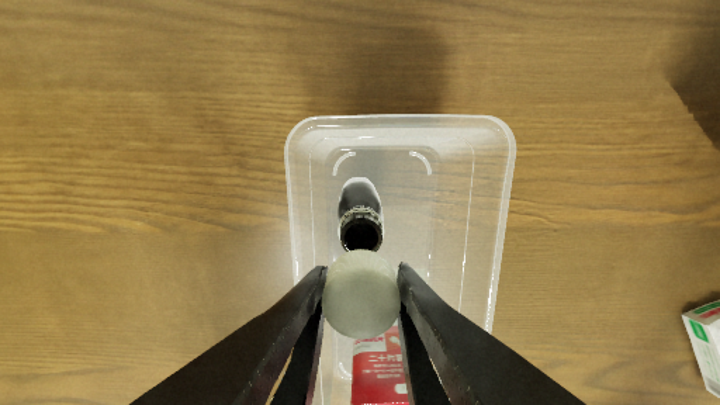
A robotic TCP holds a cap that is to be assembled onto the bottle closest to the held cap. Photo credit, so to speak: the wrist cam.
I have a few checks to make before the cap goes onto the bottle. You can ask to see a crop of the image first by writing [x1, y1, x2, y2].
[280, 180, 430, 330]
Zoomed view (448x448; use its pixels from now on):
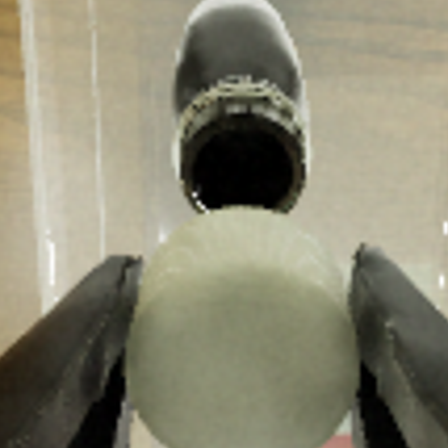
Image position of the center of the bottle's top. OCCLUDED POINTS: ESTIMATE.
(242, 174)
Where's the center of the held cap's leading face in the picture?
(242, 303)
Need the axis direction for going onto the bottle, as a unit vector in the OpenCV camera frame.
[0.00, -0.21, 0.98]
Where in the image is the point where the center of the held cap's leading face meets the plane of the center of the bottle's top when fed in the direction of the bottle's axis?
(241, 205)
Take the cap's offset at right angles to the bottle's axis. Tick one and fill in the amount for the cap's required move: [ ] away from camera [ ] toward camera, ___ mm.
Toward camera, 6.5 mm
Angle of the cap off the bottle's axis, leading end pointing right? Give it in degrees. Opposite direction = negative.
1
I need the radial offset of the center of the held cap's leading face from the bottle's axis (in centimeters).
0.65 cm
